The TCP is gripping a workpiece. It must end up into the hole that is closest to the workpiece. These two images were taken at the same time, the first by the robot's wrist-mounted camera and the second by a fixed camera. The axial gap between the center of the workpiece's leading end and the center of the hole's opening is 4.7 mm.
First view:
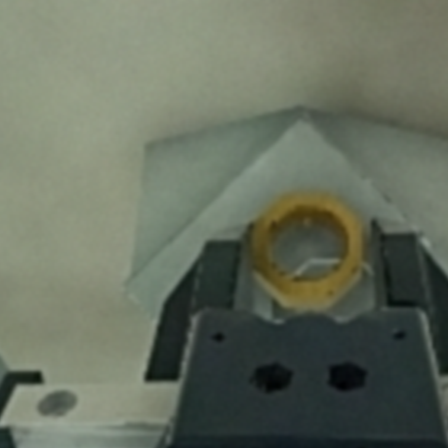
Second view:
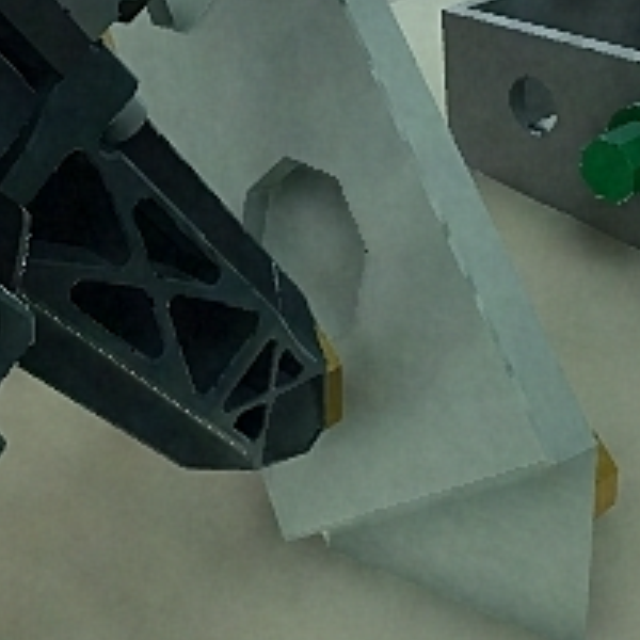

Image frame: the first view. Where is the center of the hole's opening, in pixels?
[335, 322]
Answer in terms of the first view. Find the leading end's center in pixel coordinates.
[307, 258]
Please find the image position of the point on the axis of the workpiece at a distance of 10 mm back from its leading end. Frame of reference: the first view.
[306, 242]
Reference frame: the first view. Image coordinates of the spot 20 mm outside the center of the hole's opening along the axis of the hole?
[339, 316]
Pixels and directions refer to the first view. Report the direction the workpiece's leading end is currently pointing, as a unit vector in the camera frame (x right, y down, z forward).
[0.01, 0.39, 0.92]
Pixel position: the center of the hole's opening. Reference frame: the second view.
[295, 254]
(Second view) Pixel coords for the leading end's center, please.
[288, 356]
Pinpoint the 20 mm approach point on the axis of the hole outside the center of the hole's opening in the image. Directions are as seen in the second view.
[204, 267]
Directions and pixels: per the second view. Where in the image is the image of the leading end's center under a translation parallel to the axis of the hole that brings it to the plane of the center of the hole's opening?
[308, 351]
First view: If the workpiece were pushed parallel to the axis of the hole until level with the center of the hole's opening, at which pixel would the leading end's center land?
[307, 261]
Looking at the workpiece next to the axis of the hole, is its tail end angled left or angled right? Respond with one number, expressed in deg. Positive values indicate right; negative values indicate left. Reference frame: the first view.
-2
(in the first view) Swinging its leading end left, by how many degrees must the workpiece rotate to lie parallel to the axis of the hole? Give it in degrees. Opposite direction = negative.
2
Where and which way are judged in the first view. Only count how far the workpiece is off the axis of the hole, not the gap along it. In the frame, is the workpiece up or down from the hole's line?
It's up from the line in the frame.
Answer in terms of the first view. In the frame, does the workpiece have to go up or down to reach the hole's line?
It has to go down in the frame.
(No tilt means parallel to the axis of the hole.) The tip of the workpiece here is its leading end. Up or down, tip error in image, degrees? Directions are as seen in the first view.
Down 14°
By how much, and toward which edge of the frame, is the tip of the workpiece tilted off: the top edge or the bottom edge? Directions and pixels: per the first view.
14° toward the bottom edge
